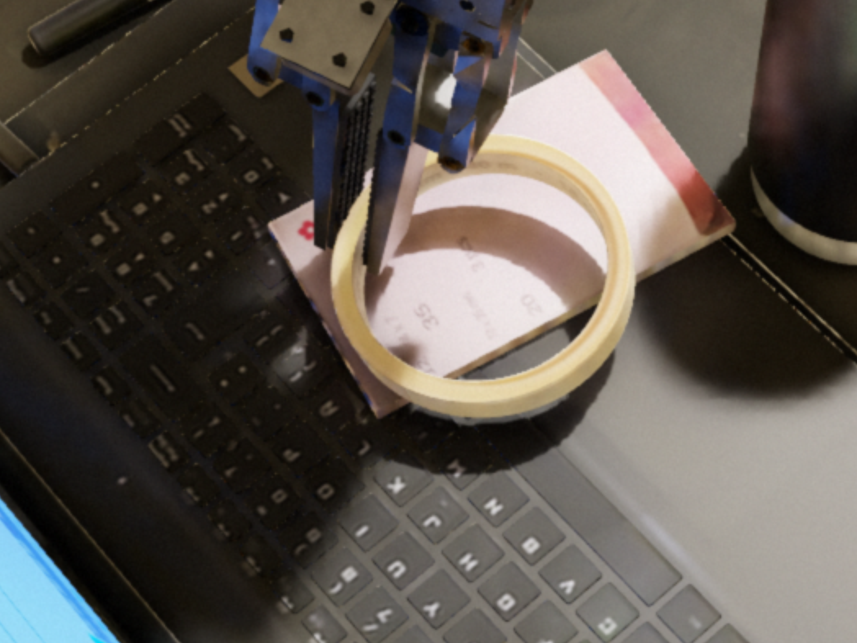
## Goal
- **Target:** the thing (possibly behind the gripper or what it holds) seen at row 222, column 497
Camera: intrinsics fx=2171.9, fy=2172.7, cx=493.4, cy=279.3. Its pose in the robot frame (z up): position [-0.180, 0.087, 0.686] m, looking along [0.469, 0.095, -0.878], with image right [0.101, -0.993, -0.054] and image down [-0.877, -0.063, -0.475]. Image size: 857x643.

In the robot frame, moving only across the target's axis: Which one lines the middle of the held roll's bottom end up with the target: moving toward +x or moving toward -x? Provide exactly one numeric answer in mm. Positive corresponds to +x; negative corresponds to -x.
31
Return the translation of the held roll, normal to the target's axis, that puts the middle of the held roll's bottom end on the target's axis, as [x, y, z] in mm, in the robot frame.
[30.7, 0.3, 0.0]
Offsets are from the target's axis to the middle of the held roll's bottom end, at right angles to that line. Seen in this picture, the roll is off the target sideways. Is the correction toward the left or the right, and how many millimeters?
Toward the right, 6 mm
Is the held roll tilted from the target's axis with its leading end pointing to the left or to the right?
Right
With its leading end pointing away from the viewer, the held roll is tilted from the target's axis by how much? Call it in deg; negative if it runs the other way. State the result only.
10
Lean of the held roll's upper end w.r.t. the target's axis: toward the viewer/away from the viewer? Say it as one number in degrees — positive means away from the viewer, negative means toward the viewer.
-10
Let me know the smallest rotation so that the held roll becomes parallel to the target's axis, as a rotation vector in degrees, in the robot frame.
[4, 11, 0]
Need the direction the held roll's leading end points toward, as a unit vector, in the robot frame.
[0.19, -0.06, -0.98]
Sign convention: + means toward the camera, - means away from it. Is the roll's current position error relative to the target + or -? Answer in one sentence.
The error is +.
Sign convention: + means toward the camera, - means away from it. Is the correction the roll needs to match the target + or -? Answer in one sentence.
The correction is -.
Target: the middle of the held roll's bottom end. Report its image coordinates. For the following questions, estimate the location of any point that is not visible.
x=487, y=283
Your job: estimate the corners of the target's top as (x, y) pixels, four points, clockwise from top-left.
x=261, y=222, x=608, y=46, x=737, y=222, x=377, y=414
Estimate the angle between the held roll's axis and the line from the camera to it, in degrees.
19
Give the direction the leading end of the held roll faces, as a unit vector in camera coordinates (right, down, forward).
[0.13, 0.30, 0.94]
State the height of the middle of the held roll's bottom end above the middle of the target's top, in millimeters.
13
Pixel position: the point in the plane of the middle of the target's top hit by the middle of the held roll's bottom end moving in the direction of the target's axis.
x=489, y=301
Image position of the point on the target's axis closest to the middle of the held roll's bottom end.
x=495, y=203
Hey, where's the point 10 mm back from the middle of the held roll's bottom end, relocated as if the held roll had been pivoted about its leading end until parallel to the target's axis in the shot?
x=485, y=268
